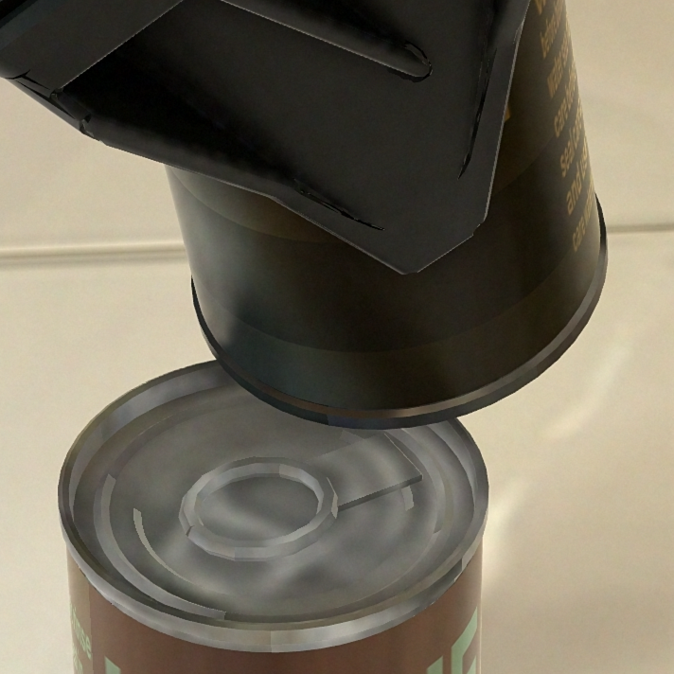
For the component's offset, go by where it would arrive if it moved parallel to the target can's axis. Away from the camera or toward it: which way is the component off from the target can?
away
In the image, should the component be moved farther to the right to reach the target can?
No
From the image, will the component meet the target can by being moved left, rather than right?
Yes
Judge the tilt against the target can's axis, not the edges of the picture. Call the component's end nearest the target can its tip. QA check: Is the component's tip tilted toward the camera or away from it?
The tip is tilted 11° away from the camera.
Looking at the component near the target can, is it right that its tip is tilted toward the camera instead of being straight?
No
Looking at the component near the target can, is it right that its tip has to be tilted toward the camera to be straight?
Yes
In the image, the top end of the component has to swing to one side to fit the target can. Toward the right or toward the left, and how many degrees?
Toward the right, 8°
